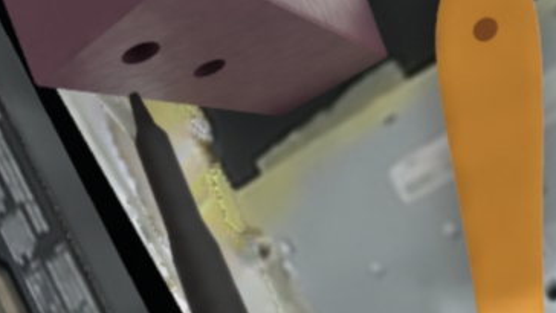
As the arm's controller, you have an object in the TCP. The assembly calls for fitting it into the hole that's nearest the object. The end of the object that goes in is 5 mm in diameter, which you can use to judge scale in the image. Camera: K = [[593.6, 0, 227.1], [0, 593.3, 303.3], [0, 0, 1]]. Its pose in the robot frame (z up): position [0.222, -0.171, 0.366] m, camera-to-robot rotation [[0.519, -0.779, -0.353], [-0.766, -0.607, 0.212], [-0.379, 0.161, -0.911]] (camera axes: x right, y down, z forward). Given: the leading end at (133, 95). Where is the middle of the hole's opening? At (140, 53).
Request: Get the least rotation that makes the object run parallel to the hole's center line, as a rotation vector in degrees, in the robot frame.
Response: [6, -4, -4]
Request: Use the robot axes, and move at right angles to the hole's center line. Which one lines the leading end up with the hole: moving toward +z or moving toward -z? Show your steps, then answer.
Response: Move to the right ≈ 3.0 mm, along [0.76, -0.50, -0.42]
Move further from the camera ≈ -0.2 mm, along [-0.35, 0.23, -0.91]
z: 3.0 × -0.42 + -0.2 × -0.91 = -1.1 mm
Final answer: -z
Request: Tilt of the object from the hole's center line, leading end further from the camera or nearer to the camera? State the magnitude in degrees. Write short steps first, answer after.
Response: If it were straight, the object would be seen about 70° from end-on
It's seen about 62° from end-on
Its back end leans 70 - 62 = 8° nearer to the camera, so its leading end points further from the camera
Final answer: 8 degrees further
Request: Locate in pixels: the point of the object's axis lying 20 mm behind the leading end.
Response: (185, 226)
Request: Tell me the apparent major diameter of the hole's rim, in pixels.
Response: 41
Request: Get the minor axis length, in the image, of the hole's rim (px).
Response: 18
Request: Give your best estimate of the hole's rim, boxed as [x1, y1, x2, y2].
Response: [121, 41, 160, 64]
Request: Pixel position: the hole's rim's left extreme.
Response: (121, 60)
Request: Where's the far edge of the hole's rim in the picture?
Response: (143, 61)
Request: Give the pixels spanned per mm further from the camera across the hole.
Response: 3.1
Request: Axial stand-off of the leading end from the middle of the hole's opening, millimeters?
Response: 4.9 mm
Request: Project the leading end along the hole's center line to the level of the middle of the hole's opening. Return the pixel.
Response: (120, 61)
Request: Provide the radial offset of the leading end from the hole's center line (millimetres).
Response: 3.0
